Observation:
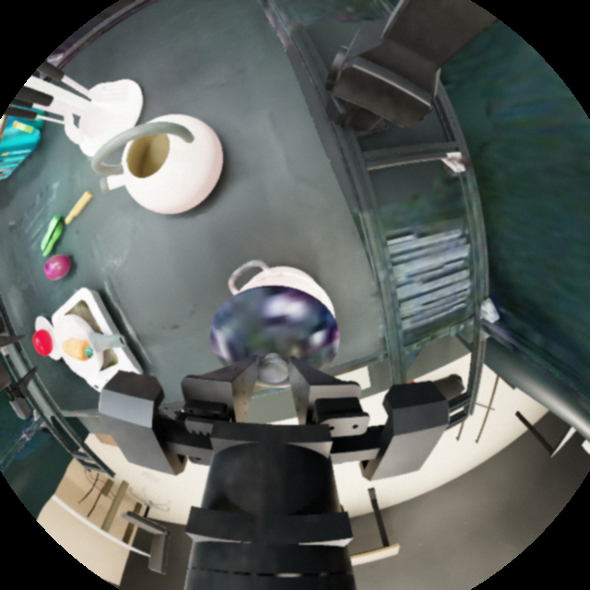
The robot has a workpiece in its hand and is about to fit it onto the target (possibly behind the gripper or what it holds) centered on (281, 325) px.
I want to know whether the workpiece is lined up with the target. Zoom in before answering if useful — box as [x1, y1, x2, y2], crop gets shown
[160, 240, 380, 460]
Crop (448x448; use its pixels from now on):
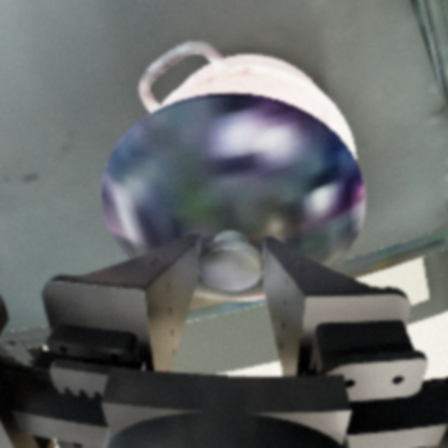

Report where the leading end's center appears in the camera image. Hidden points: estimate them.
(232, 212)

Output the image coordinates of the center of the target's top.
(247, 173)

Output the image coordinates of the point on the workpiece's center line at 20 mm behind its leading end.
(231, 244)

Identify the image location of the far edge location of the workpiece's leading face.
(228, 297)

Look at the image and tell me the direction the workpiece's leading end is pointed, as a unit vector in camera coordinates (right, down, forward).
[-0.04, -0.46, 0.88]

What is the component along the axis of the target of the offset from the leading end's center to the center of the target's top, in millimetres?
39.6

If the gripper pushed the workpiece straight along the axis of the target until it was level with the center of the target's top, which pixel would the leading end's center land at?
(236, 174)

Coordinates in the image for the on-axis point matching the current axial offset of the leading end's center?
(246, 212)

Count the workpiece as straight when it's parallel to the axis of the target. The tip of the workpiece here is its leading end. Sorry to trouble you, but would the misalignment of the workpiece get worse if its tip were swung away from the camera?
No

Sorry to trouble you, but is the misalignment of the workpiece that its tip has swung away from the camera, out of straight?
No

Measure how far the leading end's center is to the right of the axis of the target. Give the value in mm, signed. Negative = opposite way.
-5.9

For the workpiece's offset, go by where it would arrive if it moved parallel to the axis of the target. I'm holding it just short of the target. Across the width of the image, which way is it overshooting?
To the left.
